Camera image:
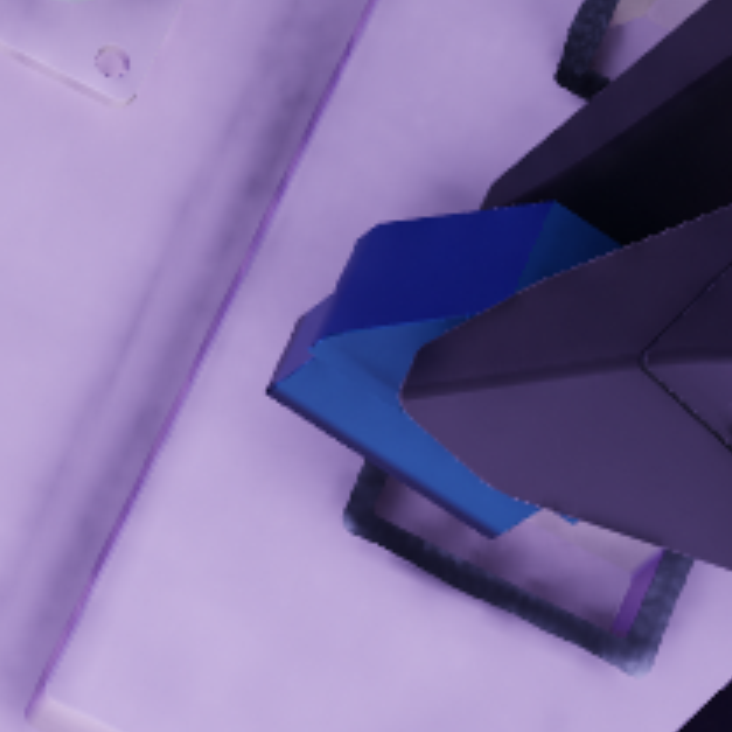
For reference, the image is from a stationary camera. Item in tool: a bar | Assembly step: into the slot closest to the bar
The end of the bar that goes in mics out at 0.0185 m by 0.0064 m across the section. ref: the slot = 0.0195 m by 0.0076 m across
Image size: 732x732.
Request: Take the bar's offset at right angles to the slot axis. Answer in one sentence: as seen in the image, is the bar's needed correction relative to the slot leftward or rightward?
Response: Its needed correction is rightward.
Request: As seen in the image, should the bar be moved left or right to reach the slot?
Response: Right
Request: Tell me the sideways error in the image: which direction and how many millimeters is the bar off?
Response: Left, 10.3 mm
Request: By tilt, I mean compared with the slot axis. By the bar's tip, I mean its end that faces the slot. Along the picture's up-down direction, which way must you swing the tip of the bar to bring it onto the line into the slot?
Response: Upward
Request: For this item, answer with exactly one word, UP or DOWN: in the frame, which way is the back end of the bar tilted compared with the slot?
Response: UP
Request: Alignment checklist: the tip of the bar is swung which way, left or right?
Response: left
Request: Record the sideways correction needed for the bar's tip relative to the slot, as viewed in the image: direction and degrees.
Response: Right, 16°
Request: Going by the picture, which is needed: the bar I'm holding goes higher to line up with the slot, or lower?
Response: lower
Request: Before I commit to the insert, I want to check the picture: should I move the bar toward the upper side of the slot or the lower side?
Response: Move it toward the lower side in the picture.
